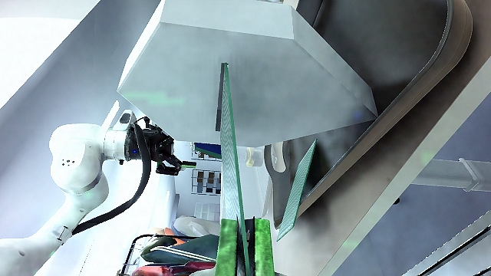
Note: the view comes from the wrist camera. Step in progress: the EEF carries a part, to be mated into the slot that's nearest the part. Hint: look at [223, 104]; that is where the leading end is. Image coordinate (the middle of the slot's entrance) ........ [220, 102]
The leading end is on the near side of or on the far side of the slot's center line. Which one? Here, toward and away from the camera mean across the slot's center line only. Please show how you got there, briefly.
Leading end at [223, 104], slot at [220, 102]
Gap along the axis ≈ 6.7 mm
Pushed straight in, it lands at [223, 97]
Its miss has a component of 5.7 px to the near side
Scale that way ≈ 0.83 px/mm
Offset = 5.7 / 0.83 = 6.9 mm
=> near side
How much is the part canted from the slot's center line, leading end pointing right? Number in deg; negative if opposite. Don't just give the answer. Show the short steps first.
Leading end at [223, 104]
50 mm back along its center line: [228, 165]
If it were straight, that would be at [217, 167]
The difference has a component of 10.2 px right
At about 1.58 px/mm, that's 10.2 / 1.58 = 6.5 mm
Its rear end leans asin(6.5 / 50) = 7° that way, so its leading end points left
=> -7
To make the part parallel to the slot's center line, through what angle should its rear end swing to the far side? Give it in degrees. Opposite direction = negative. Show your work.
Leading end at [223, 104]
50 mm back along its center line: [228, 165]
If it were straight, that would be at [217, 167]
The difference has a component of 1.7 px to the near side
At about 0.67 px/mm, that's 1.7 / 0.67 = 2.5 mm
Its rear end leans asin(2.5 / 50) = 3° that way, so its leading end points to the far side
=> 3
